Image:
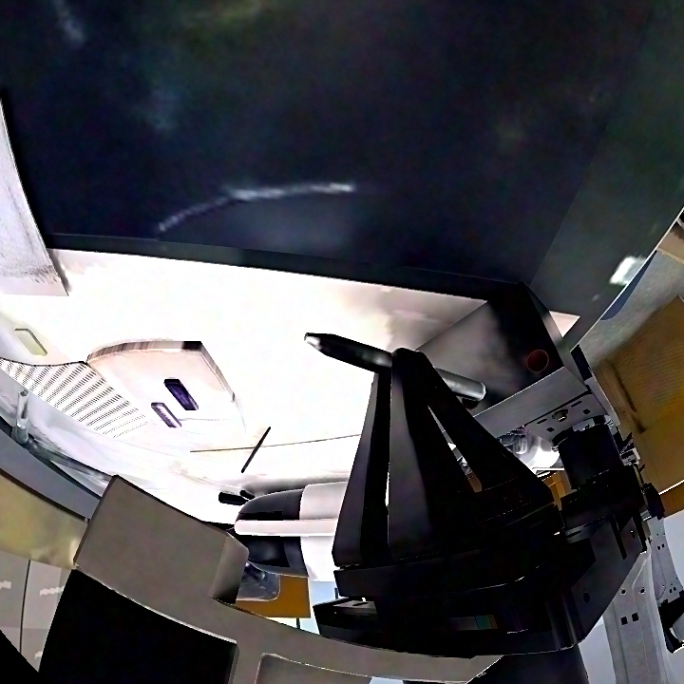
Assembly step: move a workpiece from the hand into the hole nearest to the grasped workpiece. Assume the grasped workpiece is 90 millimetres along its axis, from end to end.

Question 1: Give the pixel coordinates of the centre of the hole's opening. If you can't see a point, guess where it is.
[471, 398]

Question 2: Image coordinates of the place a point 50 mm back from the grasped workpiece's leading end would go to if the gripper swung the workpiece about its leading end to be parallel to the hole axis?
[409, 356]

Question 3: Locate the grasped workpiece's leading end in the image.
[478, 391]

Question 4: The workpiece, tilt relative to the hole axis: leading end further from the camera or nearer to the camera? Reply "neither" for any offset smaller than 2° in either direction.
nearer

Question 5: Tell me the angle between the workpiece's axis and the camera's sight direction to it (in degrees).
40°

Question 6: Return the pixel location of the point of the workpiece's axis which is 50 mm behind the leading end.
[398, 367]

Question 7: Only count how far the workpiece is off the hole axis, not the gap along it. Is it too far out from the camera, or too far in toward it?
Too far in toward the camera, 5.8 mm.

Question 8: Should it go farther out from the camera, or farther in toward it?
Farther out from the camera, 5.8 mm.

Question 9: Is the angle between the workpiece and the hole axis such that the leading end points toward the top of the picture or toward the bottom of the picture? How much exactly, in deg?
up, 7°

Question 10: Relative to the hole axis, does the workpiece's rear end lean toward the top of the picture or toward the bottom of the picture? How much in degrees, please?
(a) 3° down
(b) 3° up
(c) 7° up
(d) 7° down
d

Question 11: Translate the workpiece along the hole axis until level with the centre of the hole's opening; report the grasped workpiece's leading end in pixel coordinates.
[483, 394]

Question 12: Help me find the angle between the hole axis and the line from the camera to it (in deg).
37°

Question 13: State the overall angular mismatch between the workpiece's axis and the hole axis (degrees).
8°
